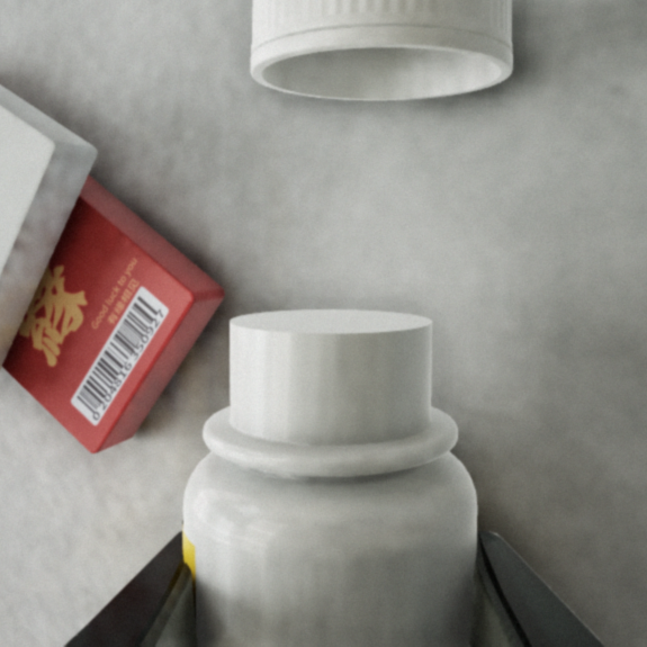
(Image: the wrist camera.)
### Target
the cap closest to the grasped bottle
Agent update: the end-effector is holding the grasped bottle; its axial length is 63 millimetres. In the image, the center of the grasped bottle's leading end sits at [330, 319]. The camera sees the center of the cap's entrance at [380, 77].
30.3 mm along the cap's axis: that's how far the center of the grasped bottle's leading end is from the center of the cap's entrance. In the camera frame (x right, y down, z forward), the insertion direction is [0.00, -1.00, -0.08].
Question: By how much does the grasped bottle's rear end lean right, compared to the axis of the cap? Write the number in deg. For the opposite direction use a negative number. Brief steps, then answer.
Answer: Leading end at [330, 319]
30 mm back along its center line: [330, 555]
If it were straight, that would be at [330, 554]
The difference has a component of 0.2 px right
At about 7.88 px/mm, that's 0.2 / 7.88 = 0.0 mm
Its rear end leans asin(0.0 / 30) = 0° that way
Answer: 0
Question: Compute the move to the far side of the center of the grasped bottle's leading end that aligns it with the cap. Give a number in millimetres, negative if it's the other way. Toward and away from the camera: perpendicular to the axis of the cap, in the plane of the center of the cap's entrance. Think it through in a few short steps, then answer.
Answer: Leading end at [330, 319], cap at [380, 77]
Gap along the axis ≈ 30.3 mm
Pushed straight in, it lands at [331, 69]
Its miss has a component of 7.6 px to the near side
Scale that way ≈ 1.77 px/mm
Offset = 7.6 / 1.77 = 4.3 mm
Answer: 4.3
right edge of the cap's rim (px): [499, 77]
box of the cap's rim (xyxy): [261, 47, 500, 98]
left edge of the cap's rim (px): [261, 77]
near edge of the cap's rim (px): [385, 47]
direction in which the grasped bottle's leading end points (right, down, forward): [0.00, -1.00, -0.07]
